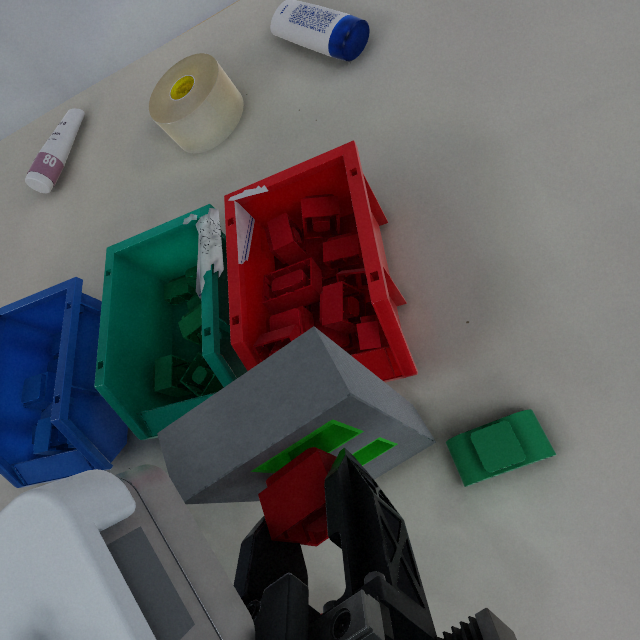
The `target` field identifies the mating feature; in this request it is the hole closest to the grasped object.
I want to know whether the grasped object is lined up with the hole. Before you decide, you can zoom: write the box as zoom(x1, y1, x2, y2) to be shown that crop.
zoom(150, 360, 410, 620)
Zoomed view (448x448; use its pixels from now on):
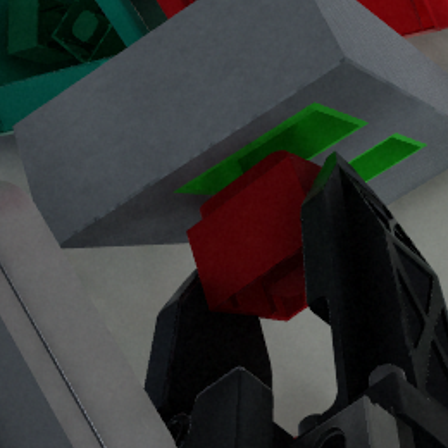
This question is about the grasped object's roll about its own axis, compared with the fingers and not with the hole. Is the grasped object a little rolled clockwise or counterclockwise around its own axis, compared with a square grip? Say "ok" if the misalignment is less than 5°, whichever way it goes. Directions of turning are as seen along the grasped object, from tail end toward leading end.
ok
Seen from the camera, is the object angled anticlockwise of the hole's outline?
Yes
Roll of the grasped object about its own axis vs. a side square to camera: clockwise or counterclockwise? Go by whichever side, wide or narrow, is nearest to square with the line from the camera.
counterclockwise
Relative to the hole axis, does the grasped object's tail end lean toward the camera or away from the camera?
toward
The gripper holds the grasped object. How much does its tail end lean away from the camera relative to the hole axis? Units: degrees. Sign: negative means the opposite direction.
-12
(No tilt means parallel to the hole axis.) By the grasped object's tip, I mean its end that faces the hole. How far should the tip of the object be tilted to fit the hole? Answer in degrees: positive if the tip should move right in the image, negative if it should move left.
-2°
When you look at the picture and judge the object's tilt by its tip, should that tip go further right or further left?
The tip should go further left.
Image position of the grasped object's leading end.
(266, 189)
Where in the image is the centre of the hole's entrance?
(278, 155)
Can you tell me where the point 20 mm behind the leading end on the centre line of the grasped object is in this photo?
(296, 266)
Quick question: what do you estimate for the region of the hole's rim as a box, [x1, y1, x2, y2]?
[183, 108, 360, 193]
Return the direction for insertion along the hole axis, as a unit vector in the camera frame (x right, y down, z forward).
[-0.43, -0.76, 0.49]
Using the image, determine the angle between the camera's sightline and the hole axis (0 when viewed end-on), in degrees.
75°
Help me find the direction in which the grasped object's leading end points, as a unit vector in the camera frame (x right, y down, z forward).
[-0.37, -0.65, 0.67]
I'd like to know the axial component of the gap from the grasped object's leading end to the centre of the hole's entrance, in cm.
0.67 cm
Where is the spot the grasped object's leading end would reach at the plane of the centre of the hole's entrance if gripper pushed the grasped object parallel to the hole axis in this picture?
(255, 164)
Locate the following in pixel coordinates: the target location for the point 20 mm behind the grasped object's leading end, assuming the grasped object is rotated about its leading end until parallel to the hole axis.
(301, 269)
